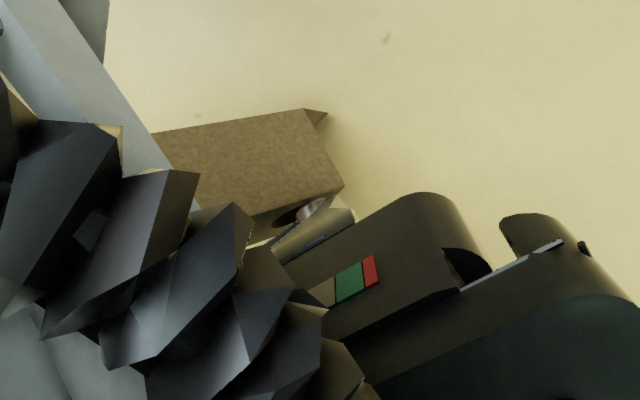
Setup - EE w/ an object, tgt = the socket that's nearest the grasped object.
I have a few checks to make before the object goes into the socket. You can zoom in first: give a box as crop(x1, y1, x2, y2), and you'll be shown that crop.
crop(230, 130, 370, 270)
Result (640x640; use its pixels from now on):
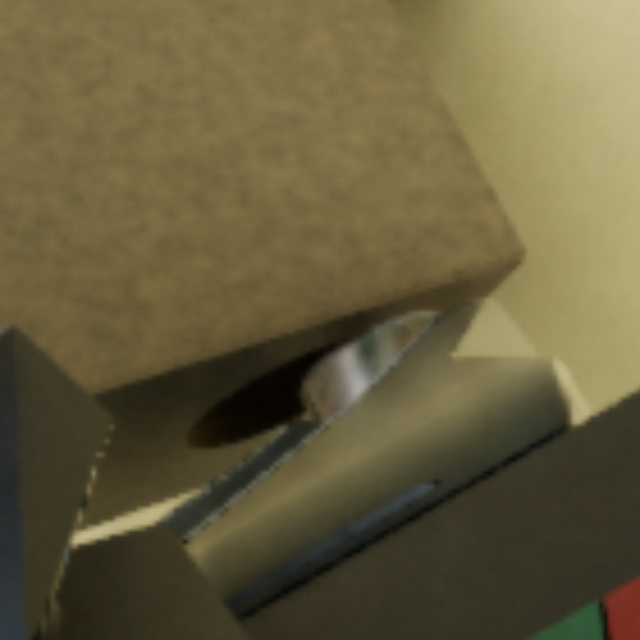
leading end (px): (373, 351)
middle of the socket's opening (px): (291, 392)
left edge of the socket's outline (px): (187, 445)
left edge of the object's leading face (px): (297, 389)
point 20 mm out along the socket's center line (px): (413, 633)
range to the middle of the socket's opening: 15.2 cm
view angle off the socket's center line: 76.3°
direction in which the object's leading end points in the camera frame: [-0.44, -0.85, 0.27]
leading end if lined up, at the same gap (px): (296, 402)
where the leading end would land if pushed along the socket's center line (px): (368, 340)

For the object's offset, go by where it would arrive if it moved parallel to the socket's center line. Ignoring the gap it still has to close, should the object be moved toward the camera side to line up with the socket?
No

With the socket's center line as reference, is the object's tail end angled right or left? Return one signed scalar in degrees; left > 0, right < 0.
0.5

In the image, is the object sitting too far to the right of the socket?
Yes
